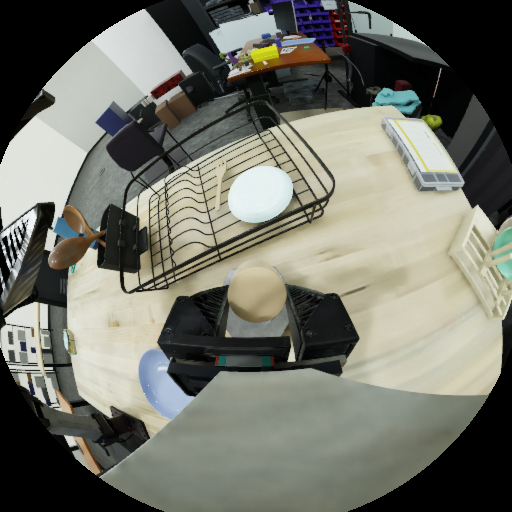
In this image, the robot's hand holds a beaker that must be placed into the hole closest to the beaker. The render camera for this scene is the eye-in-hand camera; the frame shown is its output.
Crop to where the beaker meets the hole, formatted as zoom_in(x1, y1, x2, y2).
zoom_in(140, 180, 310, 350)
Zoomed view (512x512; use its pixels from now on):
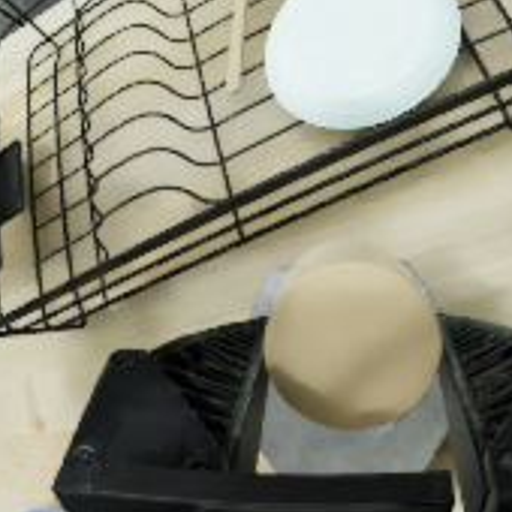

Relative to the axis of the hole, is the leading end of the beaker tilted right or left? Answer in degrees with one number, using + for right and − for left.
-1

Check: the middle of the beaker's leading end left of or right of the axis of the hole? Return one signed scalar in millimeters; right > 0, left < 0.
+0.3

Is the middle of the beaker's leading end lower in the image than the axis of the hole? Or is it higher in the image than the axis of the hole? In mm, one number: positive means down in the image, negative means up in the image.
-35.2

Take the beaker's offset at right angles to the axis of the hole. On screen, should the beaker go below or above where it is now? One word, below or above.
below

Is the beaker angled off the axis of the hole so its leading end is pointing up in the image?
Yes

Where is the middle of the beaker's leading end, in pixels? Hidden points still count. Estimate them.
(348, 307)

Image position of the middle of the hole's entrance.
(347, 381)

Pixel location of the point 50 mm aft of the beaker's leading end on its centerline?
(352, 344)

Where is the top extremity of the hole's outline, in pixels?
(347, 313)

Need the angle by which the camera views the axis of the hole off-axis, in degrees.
13°

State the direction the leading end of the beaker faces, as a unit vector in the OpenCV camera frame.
[-0.03, -0.11, 0.99]

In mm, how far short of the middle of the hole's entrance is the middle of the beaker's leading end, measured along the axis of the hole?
Can't tell exactly when looking along the axis: roughly 0 to 27 mm. A side view would help.

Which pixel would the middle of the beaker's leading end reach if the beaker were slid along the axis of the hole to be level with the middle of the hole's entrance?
(348, 304)
